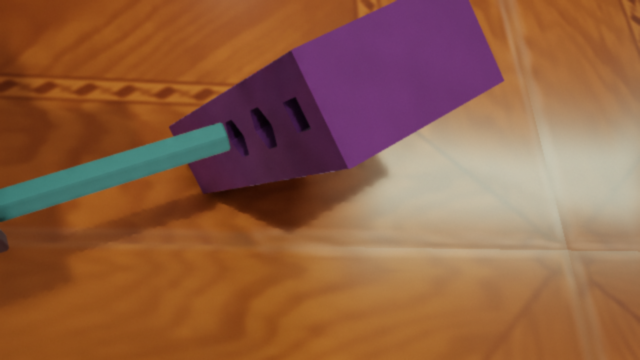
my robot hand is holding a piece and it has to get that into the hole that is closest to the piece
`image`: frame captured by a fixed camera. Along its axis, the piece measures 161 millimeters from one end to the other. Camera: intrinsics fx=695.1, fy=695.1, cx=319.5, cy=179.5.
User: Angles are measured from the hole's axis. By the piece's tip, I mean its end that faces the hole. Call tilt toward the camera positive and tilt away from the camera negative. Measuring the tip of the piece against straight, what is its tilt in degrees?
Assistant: +9°

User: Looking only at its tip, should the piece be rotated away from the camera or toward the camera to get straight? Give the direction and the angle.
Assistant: Away from the camera, 9°

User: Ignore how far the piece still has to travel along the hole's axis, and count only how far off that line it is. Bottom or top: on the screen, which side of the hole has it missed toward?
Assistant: top

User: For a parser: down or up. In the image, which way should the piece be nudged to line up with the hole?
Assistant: down

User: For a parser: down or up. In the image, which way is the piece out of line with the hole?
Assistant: up

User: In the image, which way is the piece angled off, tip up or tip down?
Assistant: Tip down
